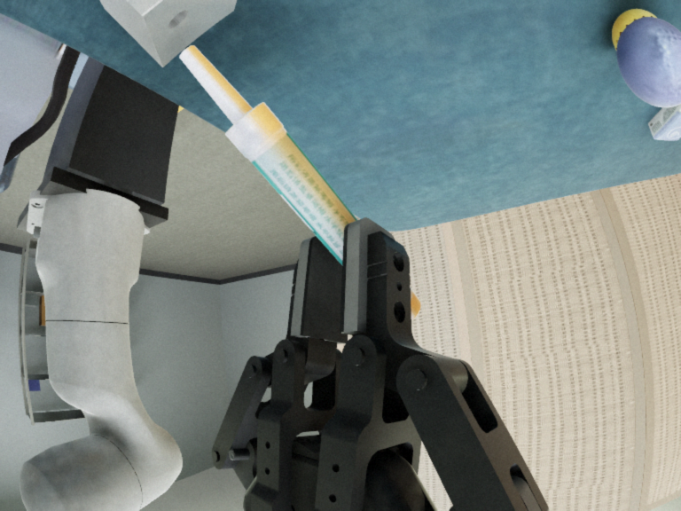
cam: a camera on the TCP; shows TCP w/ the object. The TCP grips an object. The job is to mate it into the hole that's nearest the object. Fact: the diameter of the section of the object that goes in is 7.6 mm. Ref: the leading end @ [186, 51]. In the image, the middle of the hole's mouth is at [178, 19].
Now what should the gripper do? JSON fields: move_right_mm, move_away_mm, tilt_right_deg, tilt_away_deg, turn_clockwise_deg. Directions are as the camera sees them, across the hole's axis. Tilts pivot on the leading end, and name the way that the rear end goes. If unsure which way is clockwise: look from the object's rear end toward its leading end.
{"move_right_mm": 5.3, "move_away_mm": 4.3, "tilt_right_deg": 3, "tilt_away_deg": 3, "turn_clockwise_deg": 0}
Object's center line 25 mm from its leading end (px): [234, 106]
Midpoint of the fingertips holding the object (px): [347, 255]
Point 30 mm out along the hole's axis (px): [234, 76]
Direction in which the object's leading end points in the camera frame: [-0.58, -0.67, -0.46]
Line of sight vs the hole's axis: 68°
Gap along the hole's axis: 13 mm
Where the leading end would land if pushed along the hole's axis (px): [162, 27]
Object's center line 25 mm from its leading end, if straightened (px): [237, 103]
